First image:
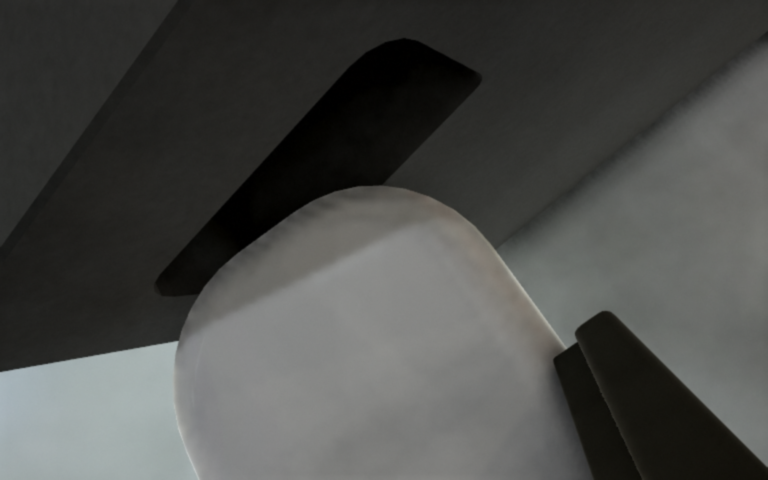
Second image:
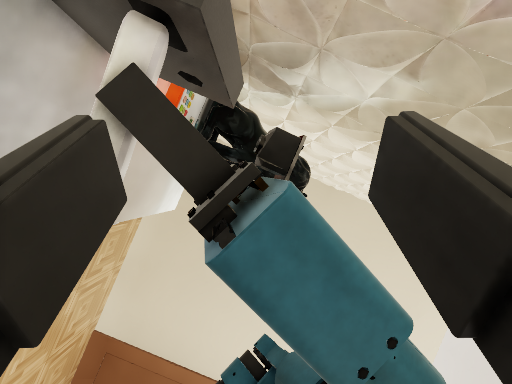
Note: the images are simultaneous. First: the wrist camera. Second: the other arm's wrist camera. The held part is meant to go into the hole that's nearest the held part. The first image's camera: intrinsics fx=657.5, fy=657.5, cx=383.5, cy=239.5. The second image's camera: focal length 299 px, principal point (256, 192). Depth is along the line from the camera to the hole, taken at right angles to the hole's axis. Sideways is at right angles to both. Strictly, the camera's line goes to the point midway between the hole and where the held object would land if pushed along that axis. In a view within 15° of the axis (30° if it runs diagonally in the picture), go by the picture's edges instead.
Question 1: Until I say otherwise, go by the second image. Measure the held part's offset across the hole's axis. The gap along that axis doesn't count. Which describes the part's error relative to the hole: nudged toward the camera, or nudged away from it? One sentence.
It's nudged toward the camera.
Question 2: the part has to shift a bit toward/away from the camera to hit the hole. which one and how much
away, 6.9 mm
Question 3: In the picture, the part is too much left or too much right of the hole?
Too much left
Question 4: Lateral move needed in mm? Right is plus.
4.4 mm
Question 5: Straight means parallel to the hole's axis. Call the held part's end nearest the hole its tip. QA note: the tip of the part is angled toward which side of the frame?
Left
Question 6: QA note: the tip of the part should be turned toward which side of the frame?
Right
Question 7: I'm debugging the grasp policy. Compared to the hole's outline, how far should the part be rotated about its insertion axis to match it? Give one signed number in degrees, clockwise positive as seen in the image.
-20°
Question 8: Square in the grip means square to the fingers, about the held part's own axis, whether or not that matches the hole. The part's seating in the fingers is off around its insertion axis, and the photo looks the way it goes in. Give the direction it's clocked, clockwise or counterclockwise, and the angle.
clockwise, 8°
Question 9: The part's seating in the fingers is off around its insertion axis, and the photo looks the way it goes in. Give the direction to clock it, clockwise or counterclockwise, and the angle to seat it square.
counterclockwise, 8°
